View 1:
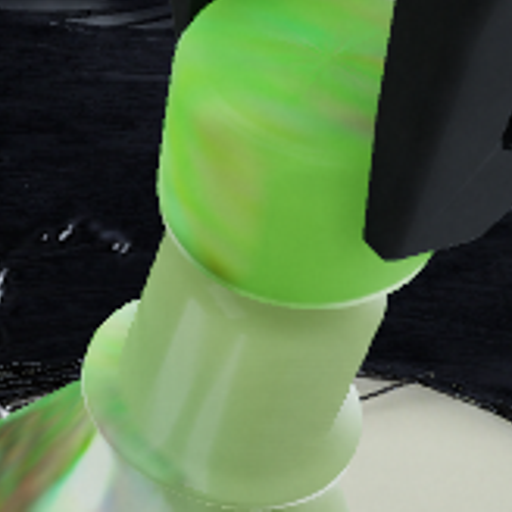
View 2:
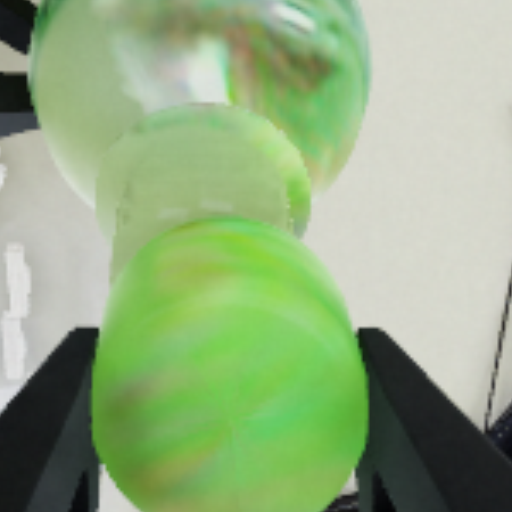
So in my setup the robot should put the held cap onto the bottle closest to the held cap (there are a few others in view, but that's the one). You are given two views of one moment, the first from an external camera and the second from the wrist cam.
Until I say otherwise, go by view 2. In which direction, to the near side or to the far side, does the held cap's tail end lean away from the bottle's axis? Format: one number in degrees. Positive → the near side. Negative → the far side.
15

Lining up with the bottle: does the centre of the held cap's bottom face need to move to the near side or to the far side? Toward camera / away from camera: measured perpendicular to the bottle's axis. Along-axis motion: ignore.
Near side

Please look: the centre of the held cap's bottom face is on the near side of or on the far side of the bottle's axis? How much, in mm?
Far side, 2.9 mm

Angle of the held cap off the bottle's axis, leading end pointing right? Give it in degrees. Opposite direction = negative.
0

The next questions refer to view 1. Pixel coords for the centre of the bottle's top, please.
[277, 267]

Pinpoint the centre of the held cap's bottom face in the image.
[302, 200]

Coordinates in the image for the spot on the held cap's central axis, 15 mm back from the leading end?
[321, 91]

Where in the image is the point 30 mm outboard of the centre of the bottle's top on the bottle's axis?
[377, 25]

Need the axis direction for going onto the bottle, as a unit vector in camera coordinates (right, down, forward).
[-0.36, 0.84, 0.40]

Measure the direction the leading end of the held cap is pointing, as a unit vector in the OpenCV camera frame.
[-0.17, 0.79, 0.58]

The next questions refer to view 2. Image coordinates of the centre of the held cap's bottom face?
[225, 332]

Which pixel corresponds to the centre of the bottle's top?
[204, 280]

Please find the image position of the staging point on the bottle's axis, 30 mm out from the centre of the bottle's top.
[205, 474]

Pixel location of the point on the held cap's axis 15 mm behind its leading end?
[228, 396]

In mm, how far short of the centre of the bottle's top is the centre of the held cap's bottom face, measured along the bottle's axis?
6.3 mm

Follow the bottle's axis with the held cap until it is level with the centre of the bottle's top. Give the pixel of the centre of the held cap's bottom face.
[224, 298]

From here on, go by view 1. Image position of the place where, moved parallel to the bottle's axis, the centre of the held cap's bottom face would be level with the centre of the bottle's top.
[283, 247]
